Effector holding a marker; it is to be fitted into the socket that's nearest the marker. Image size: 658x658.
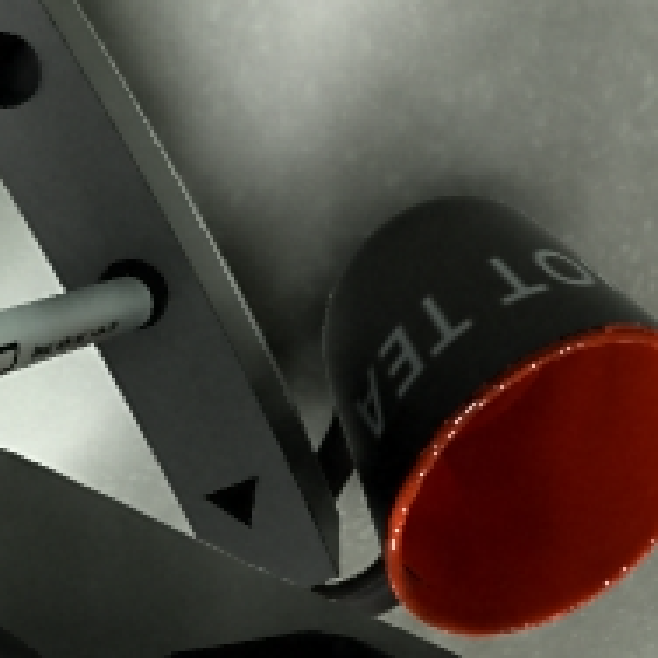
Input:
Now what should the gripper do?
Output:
Swing the marker's back end 23 degrees to the right and 2 degrees away from the viewer, pivoting on its leading end. Then slide it straight in.
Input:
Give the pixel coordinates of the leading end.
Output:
(131, 301)
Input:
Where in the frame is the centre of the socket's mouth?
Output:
(132, 294)
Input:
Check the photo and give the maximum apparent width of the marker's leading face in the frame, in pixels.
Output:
53
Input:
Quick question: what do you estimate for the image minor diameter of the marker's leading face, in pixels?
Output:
45
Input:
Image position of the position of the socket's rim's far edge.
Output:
(119, 327)
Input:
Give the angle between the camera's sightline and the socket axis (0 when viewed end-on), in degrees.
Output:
23
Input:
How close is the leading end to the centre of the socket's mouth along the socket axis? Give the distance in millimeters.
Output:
4 mm
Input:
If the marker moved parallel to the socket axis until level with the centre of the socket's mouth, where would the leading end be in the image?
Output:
(134, 293)
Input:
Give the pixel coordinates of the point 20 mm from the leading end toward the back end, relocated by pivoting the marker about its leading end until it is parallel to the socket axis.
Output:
(116, 340)
